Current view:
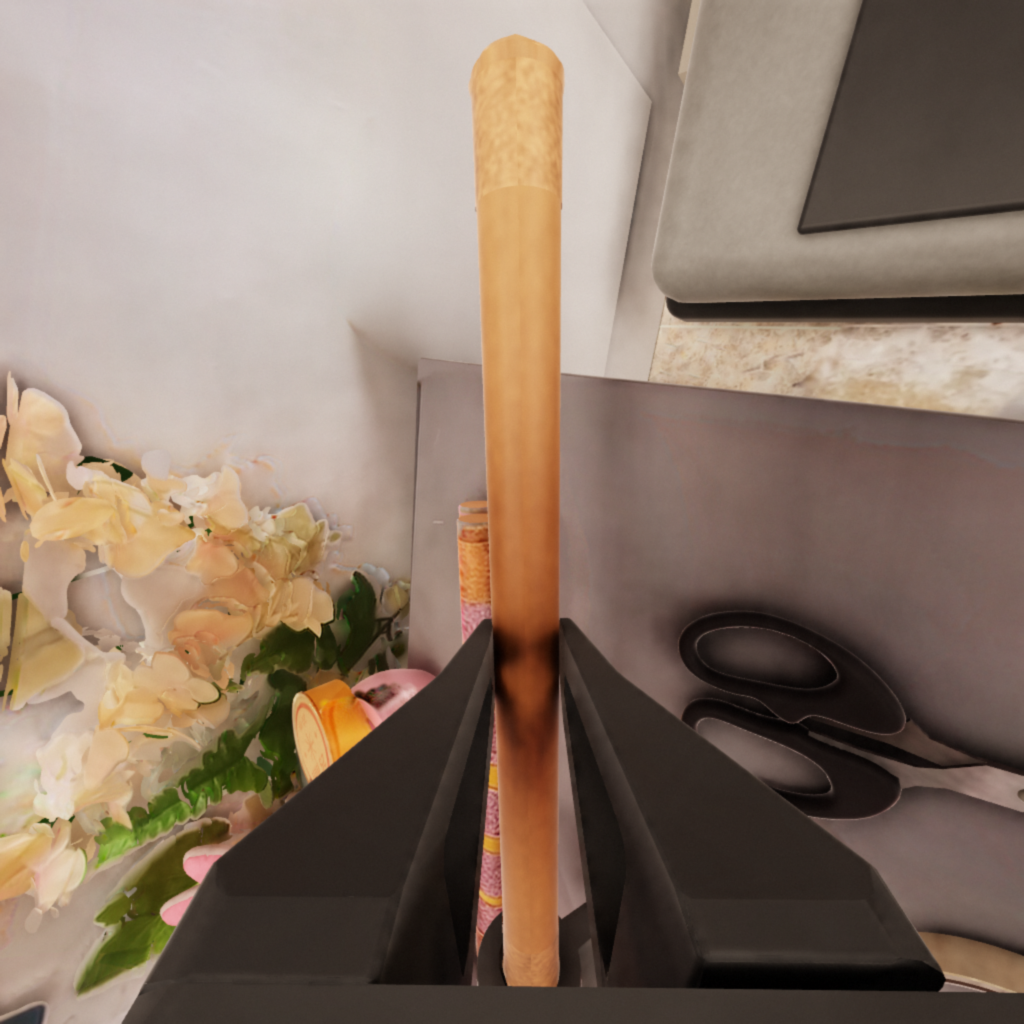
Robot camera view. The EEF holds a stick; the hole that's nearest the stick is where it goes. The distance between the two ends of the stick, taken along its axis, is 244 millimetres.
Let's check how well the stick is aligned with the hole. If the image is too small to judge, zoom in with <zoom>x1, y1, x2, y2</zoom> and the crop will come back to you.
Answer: <zoom>360, 734, 650, 1024</zoom>
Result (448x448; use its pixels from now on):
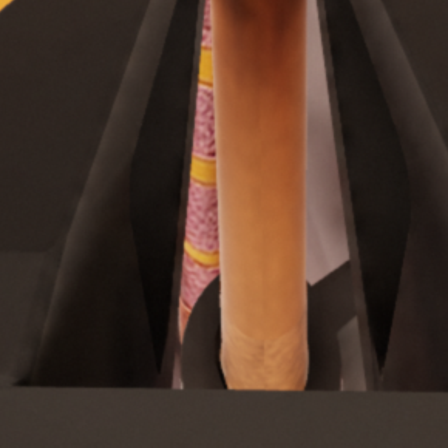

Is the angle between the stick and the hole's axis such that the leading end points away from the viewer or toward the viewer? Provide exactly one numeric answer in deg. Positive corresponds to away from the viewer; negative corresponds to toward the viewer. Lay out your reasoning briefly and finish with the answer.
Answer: If it were straight, the stick would be seen about 29° from end-on
It's seen about 28° from end-on
Its tail end leans 29 - 28 = 1° toward the viewer, so its leading end points away from the viewer
So: 1

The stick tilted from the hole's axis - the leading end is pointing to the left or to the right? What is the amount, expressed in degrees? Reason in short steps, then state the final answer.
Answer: Leading end at (264, 363)
50 mm back along its center line: (261, 182)
If it were straight, that would be at (262, 178)
The difference has a component of 1.1 px to the left
At about 5.05 px/mm, that's 1.1 / 5.05 = 0.2 mm
Its tail end leans asin(0.2 / 50) = 0° that way
So: 0°

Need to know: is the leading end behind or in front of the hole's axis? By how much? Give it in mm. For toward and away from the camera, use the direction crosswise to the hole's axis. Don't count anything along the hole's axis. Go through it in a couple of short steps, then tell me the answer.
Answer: Leading end at (264, 363), hole at (260, 352)
Gap along the axis ≈ 0.6 mm
Pushed straight in, it lands at (264, 365)
Its miss has a component of 12.8 px toward the viewer
Scale that way ≈ 6.08 px/mm
Offset = 12.8 / 6.08 = 2.1 mm
So: 2.1 mm in front

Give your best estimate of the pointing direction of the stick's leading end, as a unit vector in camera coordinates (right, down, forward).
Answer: [0.02, 0.97, 0.23]

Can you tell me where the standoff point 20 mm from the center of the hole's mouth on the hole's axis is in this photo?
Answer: (259, 283)

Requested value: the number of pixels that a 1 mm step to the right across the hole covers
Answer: 4.6

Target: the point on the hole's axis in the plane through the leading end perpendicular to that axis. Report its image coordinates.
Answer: (260, 350)

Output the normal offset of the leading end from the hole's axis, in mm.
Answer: 2.3
